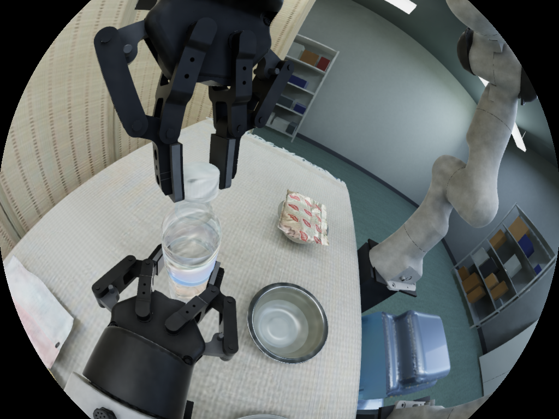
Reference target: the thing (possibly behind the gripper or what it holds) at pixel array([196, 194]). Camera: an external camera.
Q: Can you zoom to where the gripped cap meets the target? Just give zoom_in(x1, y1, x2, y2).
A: zoom_in(160, 150, 260, 250)
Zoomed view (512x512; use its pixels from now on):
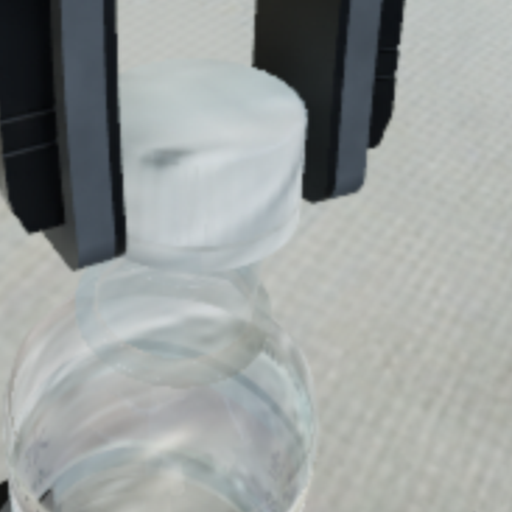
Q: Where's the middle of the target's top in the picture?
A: (185, 225)
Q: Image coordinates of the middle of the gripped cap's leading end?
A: (192, 208)
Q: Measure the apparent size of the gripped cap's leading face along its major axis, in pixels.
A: 213
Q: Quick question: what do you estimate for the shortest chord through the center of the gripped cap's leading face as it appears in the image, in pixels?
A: 119
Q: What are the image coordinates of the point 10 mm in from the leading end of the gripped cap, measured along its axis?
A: (194, 144)
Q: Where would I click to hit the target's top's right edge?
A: (269, 238)
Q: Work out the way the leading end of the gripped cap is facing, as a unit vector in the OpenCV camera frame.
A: [-0.24, 0.79, 0.57]
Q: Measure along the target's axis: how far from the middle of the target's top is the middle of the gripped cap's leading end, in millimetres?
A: 5 mm
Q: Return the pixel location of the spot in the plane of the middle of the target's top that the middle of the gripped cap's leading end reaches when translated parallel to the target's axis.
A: (188, 235)
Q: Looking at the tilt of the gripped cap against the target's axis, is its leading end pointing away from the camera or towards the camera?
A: towards
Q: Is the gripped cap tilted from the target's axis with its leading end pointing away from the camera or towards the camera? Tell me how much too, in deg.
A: 7° towards
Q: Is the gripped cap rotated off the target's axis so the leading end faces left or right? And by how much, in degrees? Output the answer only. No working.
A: 8° right
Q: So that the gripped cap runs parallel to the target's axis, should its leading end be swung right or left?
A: left
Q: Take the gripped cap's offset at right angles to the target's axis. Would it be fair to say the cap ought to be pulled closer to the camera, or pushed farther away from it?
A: pushed
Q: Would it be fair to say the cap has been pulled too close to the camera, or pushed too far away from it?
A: pulled
